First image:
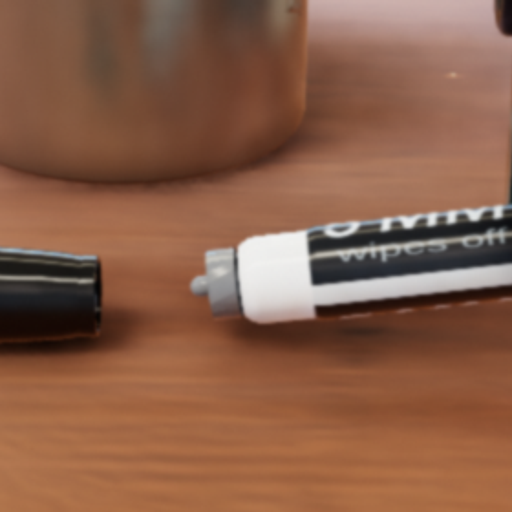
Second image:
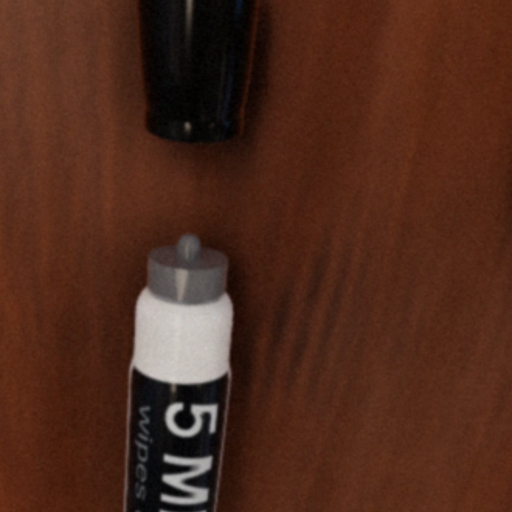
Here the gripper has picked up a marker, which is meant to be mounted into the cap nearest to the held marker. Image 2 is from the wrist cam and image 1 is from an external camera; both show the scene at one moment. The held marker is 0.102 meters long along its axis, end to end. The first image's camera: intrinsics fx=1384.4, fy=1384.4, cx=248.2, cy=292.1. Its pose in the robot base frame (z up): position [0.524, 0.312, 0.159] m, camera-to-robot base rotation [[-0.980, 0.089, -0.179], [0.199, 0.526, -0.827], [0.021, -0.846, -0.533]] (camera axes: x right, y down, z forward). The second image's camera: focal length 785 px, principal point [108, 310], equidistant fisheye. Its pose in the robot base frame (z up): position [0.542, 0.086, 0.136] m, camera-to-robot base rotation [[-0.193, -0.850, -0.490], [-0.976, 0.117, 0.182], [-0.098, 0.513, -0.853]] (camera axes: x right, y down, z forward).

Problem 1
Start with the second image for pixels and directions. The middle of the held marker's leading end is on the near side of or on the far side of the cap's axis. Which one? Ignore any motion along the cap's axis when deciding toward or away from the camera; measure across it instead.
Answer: Near side
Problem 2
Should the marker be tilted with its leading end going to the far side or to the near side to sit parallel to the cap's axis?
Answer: Near side
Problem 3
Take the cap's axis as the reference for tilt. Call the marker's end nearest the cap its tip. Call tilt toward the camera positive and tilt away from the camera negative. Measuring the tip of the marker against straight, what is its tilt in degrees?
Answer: -9.2°
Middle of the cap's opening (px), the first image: [98, 296]
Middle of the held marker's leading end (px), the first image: [190, 287]
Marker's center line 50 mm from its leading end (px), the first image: [457, 257]
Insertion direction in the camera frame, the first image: [-1.00, -0.02, -0.02]
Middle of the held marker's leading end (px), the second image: [189, 234]
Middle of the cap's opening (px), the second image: [193, 128]
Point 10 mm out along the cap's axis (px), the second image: [191, 187]
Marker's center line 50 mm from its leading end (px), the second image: [171, 489]
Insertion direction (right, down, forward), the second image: [-0.01, -0.85, -0.52]
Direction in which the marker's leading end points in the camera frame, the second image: [0.02, -0.92, -0.38]
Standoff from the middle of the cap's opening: 17.3 mm
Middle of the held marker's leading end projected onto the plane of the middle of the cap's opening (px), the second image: [193, 132]
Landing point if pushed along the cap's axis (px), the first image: [98, 286]
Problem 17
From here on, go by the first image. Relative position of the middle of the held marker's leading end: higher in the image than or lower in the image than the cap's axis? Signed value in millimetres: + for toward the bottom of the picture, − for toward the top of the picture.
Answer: -1.9
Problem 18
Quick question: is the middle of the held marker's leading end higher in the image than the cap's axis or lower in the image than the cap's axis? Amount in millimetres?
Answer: Higher, 1.9 mm
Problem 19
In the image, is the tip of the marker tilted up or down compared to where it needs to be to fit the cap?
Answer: down
